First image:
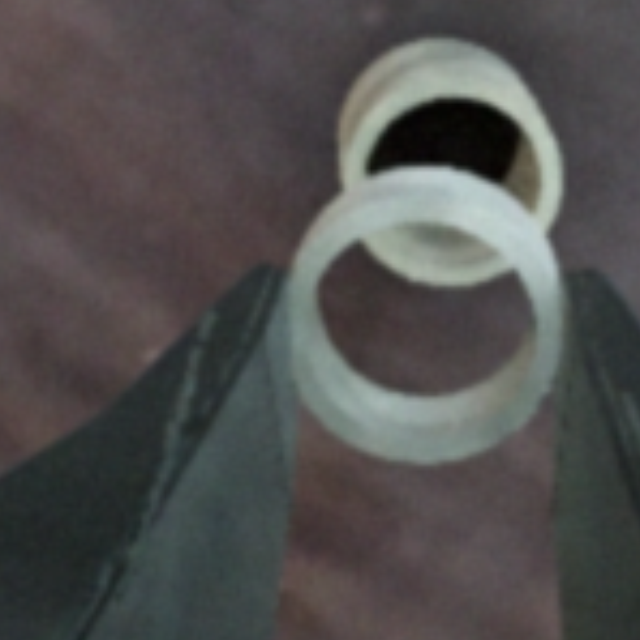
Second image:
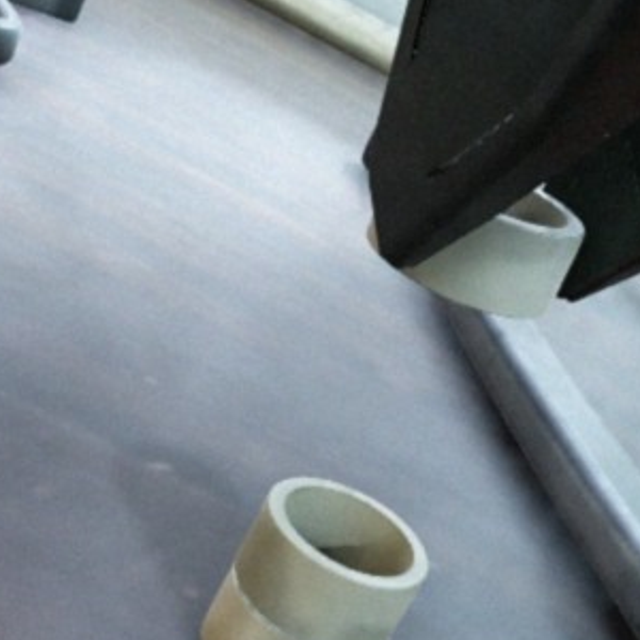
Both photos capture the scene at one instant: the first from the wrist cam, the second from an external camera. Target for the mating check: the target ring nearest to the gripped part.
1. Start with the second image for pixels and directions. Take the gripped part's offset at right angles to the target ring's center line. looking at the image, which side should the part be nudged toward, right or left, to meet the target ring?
right
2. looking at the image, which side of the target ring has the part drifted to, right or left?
left
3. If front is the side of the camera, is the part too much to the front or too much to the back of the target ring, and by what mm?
Too much to the front, 3 mm.
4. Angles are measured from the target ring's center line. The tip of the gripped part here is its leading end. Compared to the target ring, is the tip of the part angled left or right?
Right.
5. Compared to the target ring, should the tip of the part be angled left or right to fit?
Left.
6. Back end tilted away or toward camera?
toward
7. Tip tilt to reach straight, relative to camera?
2° toward the camera.
